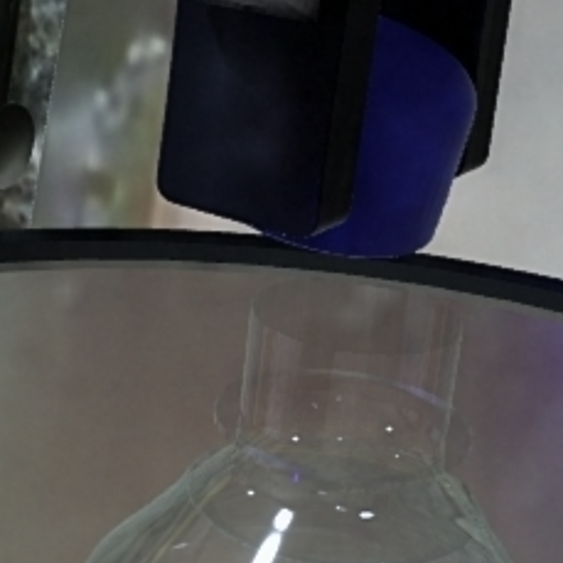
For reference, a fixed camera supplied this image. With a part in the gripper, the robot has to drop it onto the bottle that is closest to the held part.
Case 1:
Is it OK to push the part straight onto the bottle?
Not yet. Swing the part's upper end 11° left and 5° away from the camera, pivoting on its leading end. Move the part 7.5 mm right. Then guide it straight on.

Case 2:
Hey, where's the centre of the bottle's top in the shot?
(356, 314)

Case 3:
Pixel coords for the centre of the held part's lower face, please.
(307, 195)

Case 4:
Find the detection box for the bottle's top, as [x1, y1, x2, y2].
[252, 277, 462, 354]

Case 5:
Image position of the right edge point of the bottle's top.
(463, 327)

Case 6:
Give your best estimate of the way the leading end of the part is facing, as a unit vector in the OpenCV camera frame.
[-0.23, 0.85, 0.47]

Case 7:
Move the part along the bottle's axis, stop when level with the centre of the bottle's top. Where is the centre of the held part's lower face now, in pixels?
(293, 307)
